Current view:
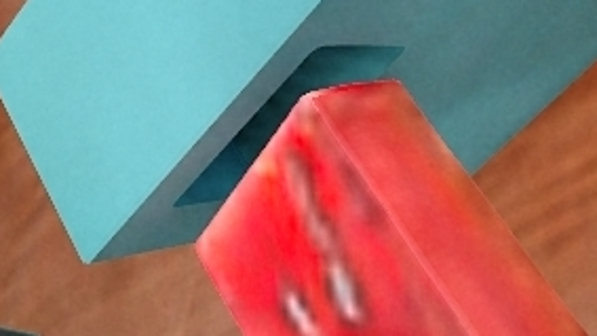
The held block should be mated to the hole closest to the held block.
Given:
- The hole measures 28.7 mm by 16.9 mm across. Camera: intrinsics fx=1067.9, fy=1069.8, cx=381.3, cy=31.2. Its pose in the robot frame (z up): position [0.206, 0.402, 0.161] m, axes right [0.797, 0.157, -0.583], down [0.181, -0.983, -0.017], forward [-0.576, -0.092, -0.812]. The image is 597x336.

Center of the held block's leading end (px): (292, 160)
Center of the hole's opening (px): (289, 126)
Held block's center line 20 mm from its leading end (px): (388, 306)
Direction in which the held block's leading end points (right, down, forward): [-0.54, -0.72, 0.43]
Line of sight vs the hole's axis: 68 deg
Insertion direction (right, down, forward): [-0.53, -0.75, 0.40]

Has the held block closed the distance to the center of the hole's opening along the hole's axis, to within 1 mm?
No
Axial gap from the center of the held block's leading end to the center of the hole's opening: 3.8 mm

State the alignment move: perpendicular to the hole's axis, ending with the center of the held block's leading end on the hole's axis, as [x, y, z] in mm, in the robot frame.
[0.7, 0.9, -1.3]

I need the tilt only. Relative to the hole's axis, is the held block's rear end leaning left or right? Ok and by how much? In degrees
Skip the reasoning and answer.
Right, 1 deg

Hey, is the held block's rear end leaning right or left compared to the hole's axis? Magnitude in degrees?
Right, 1 deg

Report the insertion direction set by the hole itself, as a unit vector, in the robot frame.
[-0.78, 0.62, 0.00]

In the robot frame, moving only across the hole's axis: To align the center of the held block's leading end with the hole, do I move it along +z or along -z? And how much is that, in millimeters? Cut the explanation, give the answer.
-z, 1.3 mm

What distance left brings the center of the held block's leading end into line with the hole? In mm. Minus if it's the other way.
-1.8

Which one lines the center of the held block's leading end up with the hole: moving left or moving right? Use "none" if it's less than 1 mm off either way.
Right

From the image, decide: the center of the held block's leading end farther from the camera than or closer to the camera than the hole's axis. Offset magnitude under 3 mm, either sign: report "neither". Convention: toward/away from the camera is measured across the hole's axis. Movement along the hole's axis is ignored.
neither

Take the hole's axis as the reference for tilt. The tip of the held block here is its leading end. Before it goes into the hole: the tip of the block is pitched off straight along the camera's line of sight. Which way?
Away from the lens

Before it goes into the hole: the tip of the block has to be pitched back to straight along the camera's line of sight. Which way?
Toward the lens

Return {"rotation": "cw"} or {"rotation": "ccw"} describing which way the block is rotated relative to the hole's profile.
{"rotation": "ccw"}

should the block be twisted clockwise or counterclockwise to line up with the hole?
clockwise
